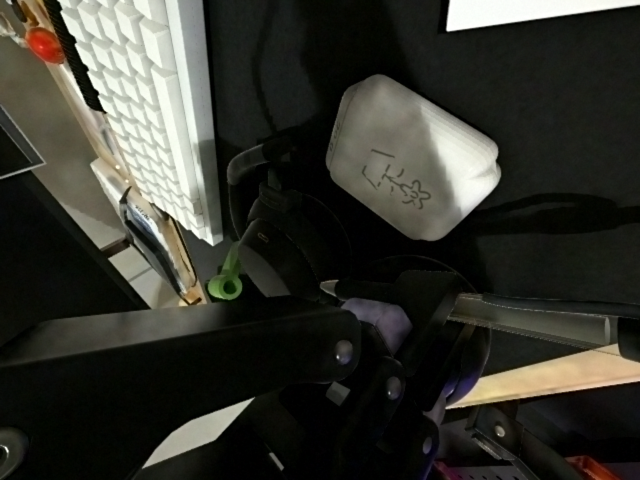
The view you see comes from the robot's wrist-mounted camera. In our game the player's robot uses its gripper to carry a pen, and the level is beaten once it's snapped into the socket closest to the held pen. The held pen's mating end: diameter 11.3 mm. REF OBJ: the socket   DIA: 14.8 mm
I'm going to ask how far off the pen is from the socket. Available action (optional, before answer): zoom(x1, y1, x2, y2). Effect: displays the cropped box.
zoom(120, 140, 370, 390)
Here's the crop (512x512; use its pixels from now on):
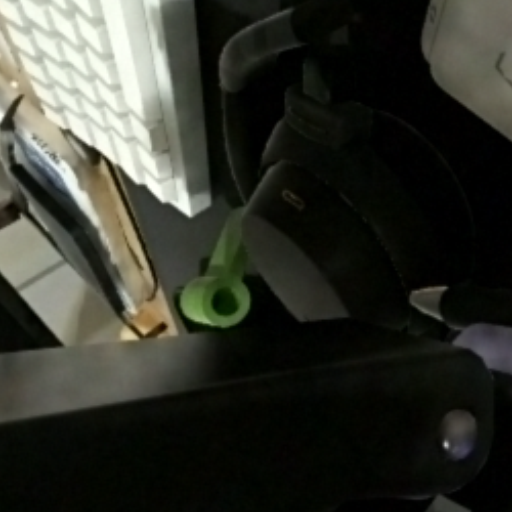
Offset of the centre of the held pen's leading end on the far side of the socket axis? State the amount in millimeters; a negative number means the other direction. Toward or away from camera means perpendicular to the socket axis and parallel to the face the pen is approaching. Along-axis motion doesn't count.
0
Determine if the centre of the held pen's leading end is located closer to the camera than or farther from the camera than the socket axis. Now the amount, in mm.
0 mm
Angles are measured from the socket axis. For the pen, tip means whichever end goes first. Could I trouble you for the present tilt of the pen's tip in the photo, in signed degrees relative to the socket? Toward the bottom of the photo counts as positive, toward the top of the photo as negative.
-4°
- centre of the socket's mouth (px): (226,301)
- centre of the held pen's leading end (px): (414,298)
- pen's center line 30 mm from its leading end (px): (490,310)
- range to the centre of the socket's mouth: 29.3 cm
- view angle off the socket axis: 19 deg
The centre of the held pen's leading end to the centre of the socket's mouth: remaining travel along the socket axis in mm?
Hard to tell from this far: roughly 134 to 164 mm. A closer look would settle it.
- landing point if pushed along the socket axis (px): (228,288)
